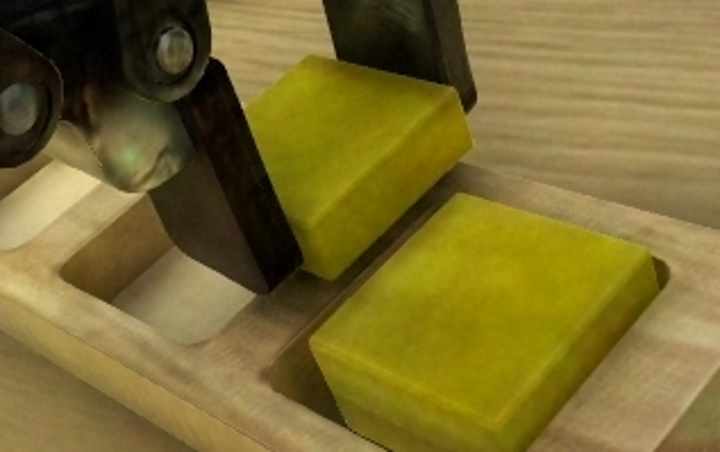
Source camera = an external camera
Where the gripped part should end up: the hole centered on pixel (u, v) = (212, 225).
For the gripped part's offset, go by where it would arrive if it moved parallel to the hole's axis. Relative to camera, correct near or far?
Far
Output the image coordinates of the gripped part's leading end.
x=332, y=186
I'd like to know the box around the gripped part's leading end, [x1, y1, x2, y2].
[193, 105, 478, 286]
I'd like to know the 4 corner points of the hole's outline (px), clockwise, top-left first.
x=49, y=273, x=224, y=127, x=383, y=176, x=196, y=351
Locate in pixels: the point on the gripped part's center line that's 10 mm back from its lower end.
x=309, y=133
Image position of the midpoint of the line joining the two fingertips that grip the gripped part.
x=331, y=183
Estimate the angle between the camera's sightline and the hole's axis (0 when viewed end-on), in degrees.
57°
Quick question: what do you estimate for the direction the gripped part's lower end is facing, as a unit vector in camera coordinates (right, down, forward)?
[0.32, 0.75, 0.58]
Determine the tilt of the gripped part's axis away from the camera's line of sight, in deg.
56°
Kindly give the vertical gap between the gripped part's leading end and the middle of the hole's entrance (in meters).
0.0029 m
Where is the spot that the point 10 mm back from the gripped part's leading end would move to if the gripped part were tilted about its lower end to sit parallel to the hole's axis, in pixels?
x=310, y=133
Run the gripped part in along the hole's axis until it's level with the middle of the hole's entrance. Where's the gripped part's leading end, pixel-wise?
x=339, y=201
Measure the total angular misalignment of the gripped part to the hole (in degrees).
1°
